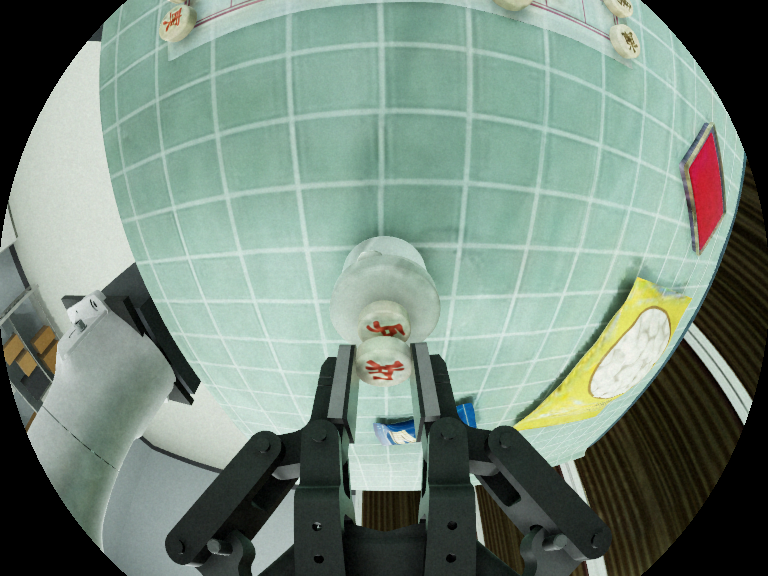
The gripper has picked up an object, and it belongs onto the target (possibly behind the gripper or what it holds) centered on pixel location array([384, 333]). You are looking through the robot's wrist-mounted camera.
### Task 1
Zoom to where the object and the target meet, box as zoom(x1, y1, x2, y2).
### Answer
zoom(330, 290, 430, 390)
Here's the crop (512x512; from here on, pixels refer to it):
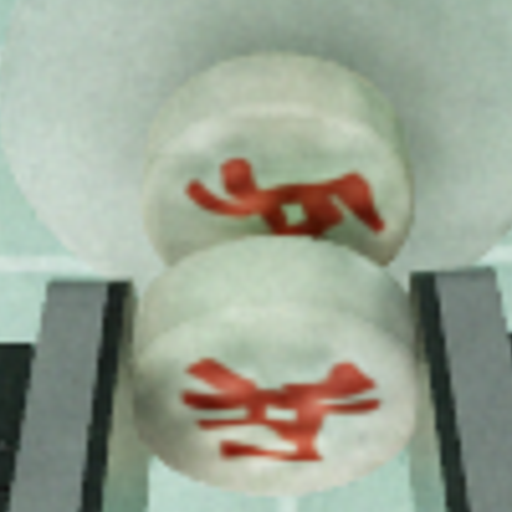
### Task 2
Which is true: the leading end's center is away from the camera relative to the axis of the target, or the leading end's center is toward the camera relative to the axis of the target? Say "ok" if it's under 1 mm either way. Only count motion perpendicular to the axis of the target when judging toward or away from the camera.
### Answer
away
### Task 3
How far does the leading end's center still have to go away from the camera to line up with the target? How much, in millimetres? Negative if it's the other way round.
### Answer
-4.5
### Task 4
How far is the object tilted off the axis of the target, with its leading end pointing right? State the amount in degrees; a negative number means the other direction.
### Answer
0.0
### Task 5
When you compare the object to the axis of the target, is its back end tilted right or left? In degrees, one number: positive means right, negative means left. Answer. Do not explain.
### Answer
0.0
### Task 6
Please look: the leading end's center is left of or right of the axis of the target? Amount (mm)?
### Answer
0.4 mm left
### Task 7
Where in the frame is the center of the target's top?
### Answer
[277, 221]
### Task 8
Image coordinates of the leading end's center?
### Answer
[274, 328]
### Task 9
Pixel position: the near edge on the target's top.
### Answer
[276, 113]
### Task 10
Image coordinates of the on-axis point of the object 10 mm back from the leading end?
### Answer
[275, 418]
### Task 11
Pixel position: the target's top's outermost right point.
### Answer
[415, 219]
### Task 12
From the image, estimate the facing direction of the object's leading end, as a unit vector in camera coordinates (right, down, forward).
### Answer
[-0.01, -0.56, 0.83]
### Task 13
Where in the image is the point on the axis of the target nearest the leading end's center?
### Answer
[278, 293]
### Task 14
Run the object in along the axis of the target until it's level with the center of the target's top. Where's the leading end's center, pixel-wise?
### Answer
[273, 257]
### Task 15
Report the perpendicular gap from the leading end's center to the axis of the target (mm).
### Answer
4.5
